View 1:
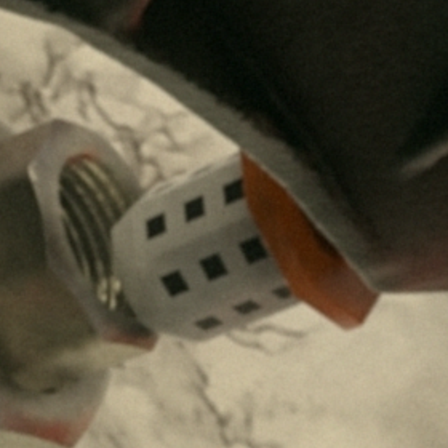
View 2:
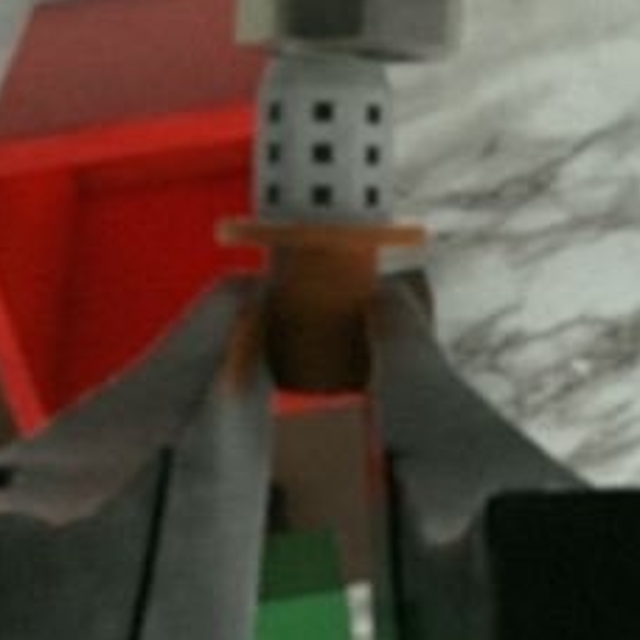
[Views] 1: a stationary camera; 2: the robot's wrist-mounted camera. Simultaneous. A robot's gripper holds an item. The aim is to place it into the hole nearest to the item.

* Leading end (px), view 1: [149, 277]
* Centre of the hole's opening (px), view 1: [111, 233]
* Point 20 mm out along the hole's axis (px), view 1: [270, 172]
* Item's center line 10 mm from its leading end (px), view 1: [222, 245]
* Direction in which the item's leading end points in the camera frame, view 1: [-0.83, 0.31, 0.46]
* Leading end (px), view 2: [327, 62]
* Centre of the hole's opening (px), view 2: [349, 56]
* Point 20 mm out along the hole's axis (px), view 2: [342, 220]
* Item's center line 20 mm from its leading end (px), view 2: [323, 219]
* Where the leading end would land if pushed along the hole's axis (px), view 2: [327, 59]
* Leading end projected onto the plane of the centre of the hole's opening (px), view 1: [145, 278]
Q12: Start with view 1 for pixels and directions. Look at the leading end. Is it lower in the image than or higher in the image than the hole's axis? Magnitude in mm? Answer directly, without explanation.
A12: 6.0 mm lower
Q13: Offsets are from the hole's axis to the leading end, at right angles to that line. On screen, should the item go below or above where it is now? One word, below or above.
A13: above
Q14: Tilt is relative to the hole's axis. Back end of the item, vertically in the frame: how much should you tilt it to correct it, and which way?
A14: 3°, down
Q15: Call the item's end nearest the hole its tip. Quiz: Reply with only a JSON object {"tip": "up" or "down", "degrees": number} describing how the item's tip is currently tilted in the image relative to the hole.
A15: {"tip": "down", "degrees": 3}
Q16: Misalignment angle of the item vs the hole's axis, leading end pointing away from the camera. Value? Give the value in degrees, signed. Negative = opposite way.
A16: 2
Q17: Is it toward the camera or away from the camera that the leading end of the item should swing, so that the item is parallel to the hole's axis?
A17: Toward
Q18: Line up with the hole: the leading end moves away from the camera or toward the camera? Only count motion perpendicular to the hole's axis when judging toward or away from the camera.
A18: Toward
